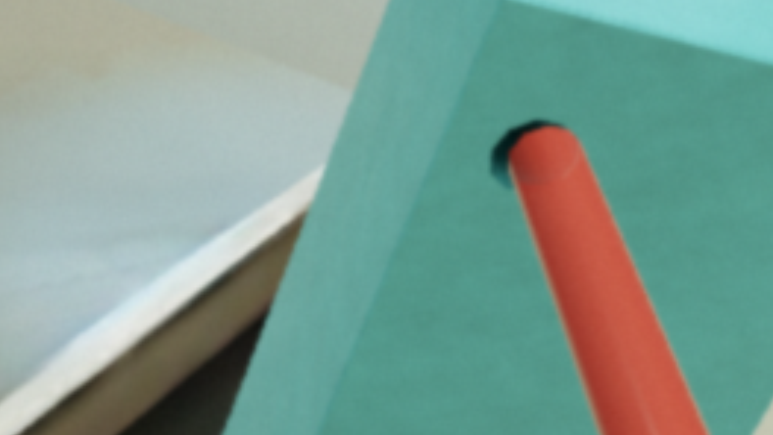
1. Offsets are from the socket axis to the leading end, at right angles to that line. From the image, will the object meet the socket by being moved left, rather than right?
Yes
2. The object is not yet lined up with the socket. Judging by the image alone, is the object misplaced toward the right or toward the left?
Toward the right
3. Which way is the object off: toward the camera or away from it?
Toward the camera, 2.3 mm.
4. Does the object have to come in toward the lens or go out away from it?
out
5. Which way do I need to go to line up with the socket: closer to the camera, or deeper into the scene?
Deeper into the scene.
